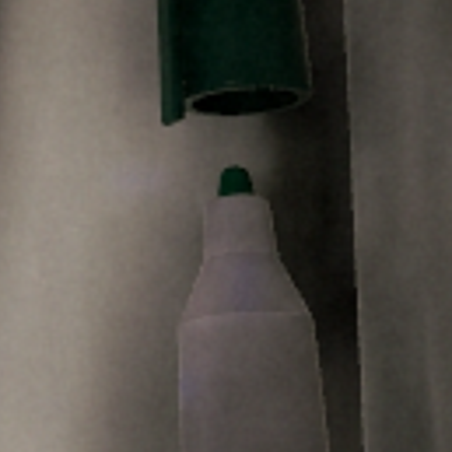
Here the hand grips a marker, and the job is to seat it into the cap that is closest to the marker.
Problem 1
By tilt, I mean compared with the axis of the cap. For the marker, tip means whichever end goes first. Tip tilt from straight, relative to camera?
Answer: 11° away from the camera.
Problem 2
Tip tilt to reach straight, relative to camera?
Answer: 11° toward the camera.
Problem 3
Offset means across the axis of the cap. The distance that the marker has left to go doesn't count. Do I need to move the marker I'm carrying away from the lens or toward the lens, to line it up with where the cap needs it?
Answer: I need to move it away from the lens.
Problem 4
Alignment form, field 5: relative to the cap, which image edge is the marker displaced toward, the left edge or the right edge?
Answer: Left edge
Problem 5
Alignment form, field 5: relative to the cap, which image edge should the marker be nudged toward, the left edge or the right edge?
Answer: Right edge
